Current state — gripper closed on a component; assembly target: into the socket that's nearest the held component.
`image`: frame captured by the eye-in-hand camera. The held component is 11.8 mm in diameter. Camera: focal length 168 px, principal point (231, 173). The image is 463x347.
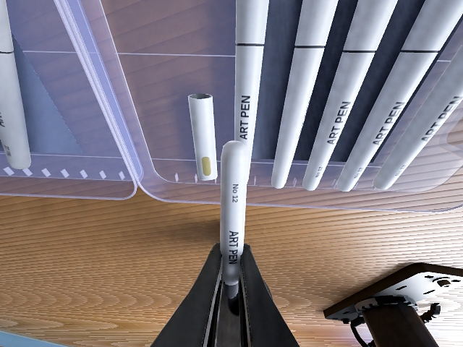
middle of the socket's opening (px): (238, 302)
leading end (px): (230, 297)
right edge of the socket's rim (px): (248, 303)
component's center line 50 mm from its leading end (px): (232, 243)
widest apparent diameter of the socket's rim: 24 px
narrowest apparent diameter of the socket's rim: 20 px
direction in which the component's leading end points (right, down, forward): [-0.03, 0.88, 0.47]
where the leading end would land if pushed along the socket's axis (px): (230, 297)

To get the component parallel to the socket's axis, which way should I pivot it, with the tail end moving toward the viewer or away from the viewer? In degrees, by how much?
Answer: toward, 8.9°

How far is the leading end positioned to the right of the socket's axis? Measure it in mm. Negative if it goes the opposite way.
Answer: -5.3

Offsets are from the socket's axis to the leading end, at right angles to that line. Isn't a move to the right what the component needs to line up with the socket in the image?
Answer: Yes

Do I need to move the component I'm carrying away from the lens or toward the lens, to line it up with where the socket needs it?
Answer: I need to move it toward the lens.

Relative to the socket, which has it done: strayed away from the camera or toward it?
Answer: away
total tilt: 8.9°
